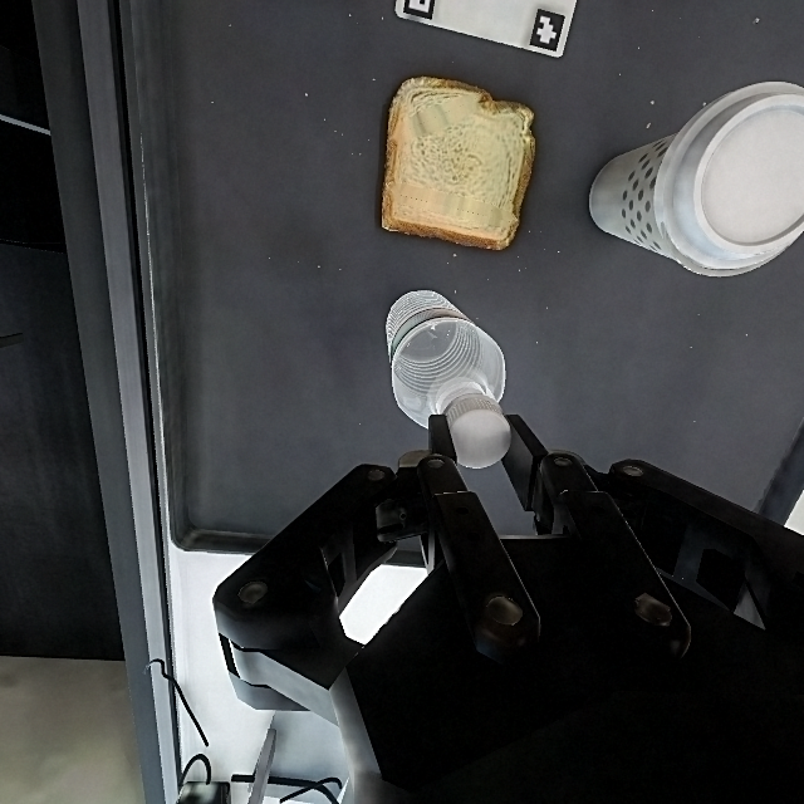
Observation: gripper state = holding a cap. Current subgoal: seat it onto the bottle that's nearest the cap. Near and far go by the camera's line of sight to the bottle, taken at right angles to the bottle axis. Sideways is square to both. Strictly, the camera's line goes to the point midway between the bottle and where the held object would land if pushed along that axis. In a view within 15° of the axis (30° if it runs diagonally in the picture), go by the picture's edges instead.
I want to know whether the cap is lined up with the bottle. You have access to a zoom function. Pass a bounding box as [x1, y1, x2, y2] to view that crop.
[410, 360, 540, 490]
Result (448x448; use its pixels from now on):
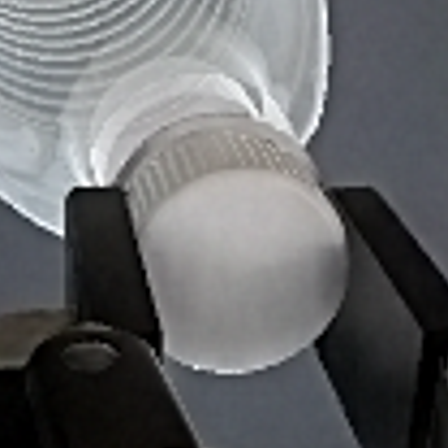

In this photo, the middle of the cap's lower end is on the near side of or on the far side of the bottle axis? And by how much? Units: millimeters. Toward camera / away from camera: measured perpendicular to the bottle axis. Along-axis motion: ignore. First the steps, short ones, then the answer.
Leading end at [212, 216], bottle at [191, 177]
Gap along the axis ≈ 2.8 mm
Pushed straight on, it lands at [207, 207]
Its miss has a component of 33.6 px to the far side
Scale that way ≈ 7.34 px/mm
Offset = 33.6 / 7.34 = 4.6 mm
=> far side, 4.6 mm

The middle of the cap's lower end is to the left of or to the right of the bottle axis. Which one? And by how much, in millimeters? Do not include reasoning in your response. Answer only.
right, 0.3 mm
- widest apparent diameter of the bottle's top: 182 px
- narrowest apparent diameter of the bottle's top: 162 px
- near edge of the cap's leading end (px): [167, 122]
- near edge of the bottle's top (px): [154, 101]
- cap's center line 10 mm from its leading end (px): [228, 252]
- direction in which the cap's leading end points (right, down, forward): [-0.03, -0.36, 0.93]
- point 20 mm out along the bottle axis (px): [226, 250]
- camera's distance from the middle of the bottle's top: 17.4 cm
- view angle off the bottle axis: 26 deg
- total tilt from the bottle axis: 1 deg
